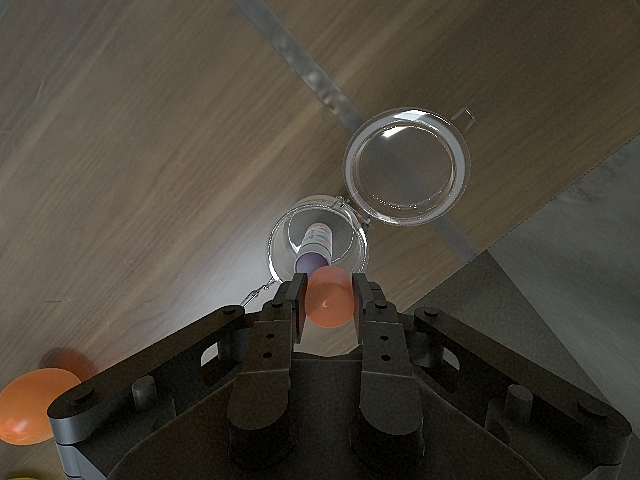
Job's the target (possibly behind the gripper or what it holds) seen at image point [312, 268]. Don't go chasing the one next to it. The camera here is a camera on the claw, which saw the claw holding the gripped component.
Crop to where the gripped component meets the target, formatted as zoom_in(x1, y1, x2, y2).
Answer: zoom_in(280, 240, 390, 350)
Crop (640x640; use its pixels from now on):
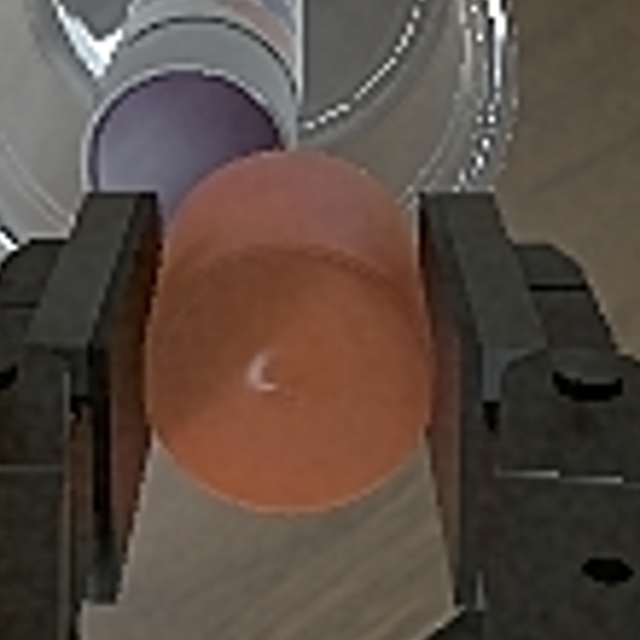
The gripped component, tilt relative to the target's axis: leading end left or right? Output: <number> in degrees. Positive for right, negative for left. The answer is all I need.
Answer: 0
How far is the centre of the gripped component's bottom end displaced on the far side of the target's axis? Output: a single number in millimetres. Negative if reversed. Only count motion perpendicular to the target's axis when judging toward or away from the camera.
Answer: 3.2
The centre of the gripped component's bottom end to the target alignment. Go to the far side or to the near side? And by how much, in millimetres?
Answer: 3.2 mm to the near side
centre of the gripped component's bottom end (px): (290, 271)
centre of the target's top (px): (186, 166)
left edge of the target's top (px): (78, 153)
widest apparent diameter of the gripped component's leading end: 260 px
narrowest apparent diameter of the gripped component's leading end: 238 px
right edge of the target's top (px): (294, 178)
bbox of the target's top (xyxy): [79, 63, 294, 265]
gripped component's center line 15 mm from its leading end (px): (288, 336)
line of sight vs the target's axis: 21°
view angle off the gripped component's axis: 24°
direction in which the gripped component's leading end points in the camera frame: [0.05, -0.25, 0.97]
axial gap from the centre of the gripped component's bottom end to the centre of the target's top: 18.8 mm
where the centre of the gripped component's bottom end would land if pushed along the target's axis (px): (292, 204)
